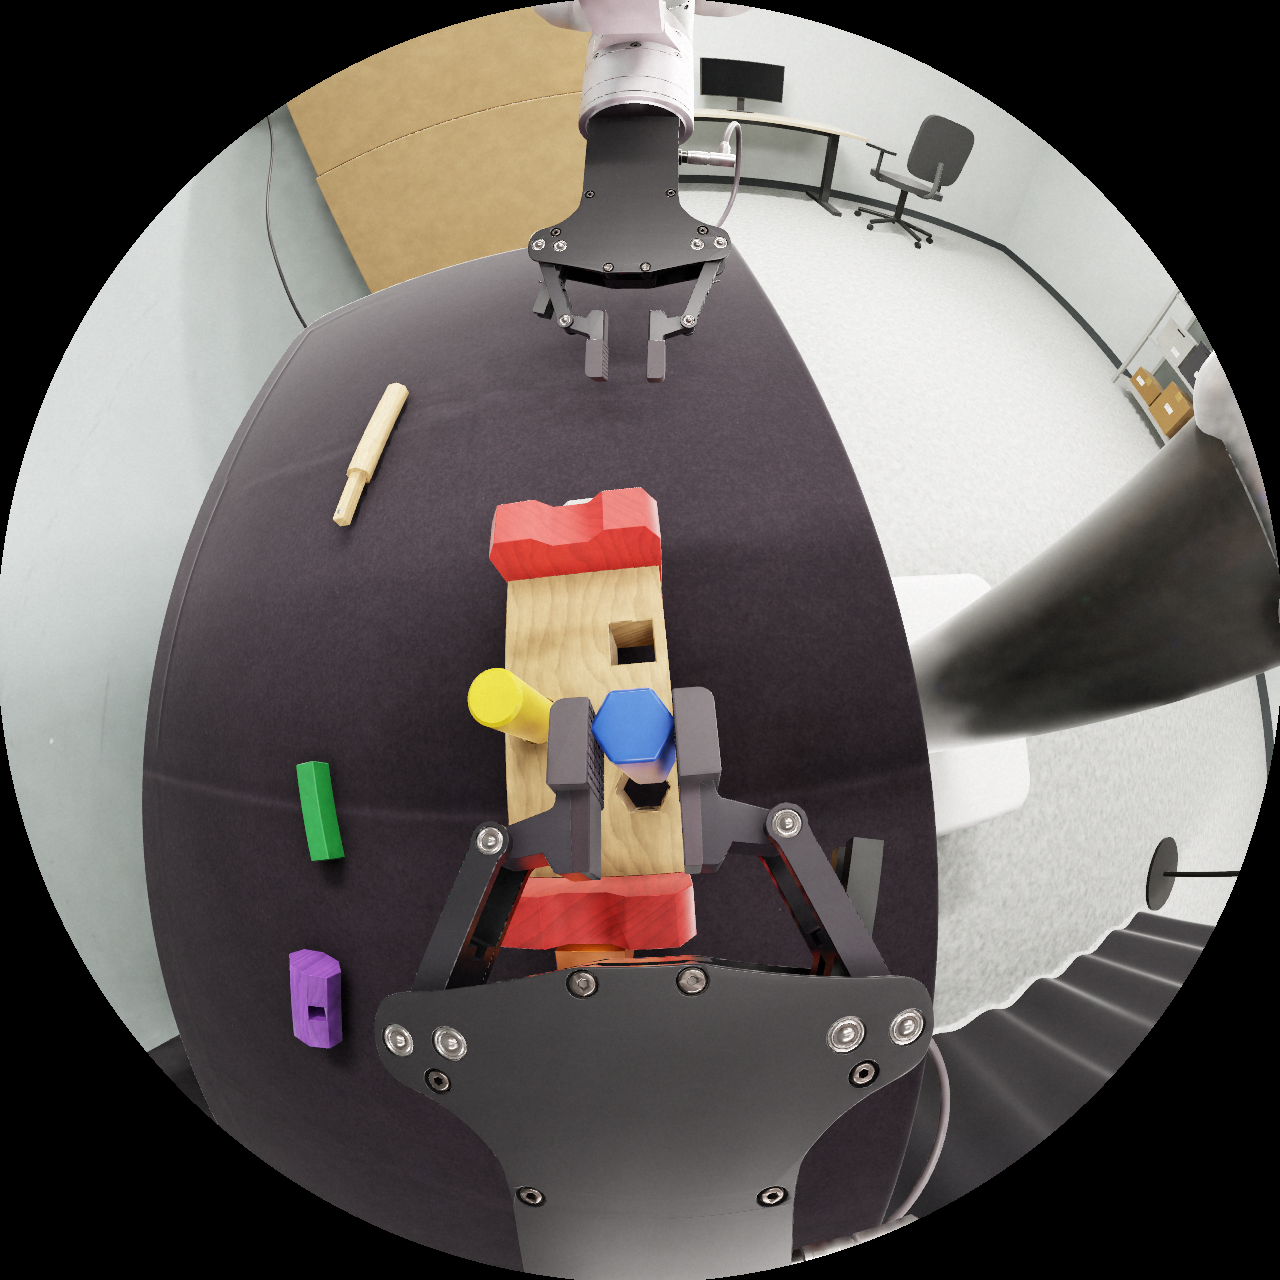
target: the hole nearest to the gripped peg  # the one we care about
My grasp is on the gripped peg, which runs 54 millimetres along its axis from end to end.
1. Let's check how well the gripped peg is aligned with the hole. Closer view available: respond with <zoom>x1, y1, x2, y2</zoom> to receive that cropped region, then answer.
<zoom>550, 640, 750, 840</zoom>
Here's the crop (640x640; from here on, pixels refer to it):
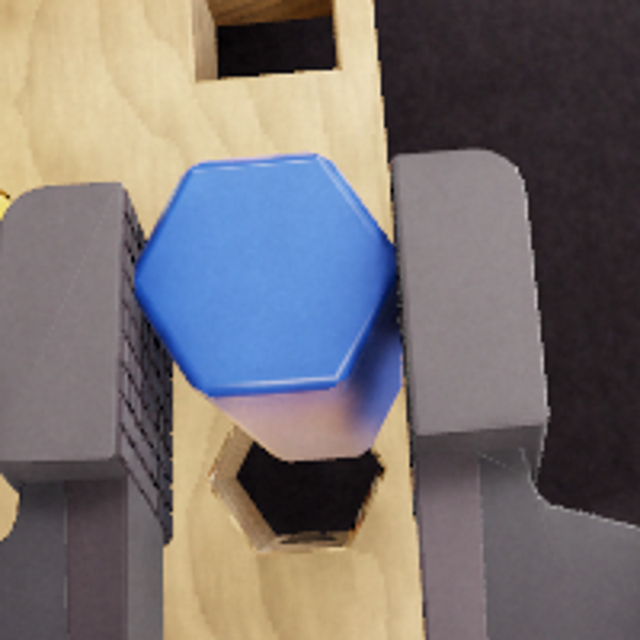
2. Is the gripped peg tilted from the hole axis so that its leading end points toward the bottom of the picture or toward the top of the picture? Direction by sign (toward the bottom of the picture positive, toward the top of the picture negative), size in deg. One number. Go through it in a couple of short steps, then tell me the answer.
Leading end at [317, 383]
50 mm back along its center line: [268, 283]
If it were straight, that would be at [290, 342]
The difference has a component of 59.8 px toward the top of the picture
At about 15.81 px/mm, that's 59.8 / 15.81 = 3.8 mm
Its tail end leans asin(3.8 / 50) = 4° that way, so its leading end points toward the bottom of the picture
=> 4
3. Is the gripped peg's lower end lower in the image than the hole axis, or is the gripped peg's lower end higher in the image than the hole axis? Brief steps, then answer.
Leading end at [317, 383], hole at [298, 475]
Gap along the axis ≈ 7.0 mm
Pushed straight in, it lands at [320, 387]
Its miss has a component of 87.9 px toward the top of the picture
Scale that way ≈ 9.73 px/mm
Offset = 87.9 / 9.73 = 9.0 mm
=> higher
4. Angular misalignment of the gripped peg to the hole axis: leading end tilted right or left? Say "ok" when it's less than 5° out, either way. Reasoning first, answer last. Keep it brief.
Leading end at [317, 383]
50 mm back along its center line: [268, 283]
If it were straight, that would be at [290, 342]
The difference has a component of 22.3 px left
At about 15.99 px/mm, that's 22.3 / 15.99 = 1.4 mm
Its tail end leans asin(1.4 / 50) = 2° that way, so its leading end points right
=> ok
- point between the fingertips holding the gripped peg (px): [270, 249]
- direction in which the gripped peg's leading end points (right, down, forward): [0.08, 0.39, 0.92]
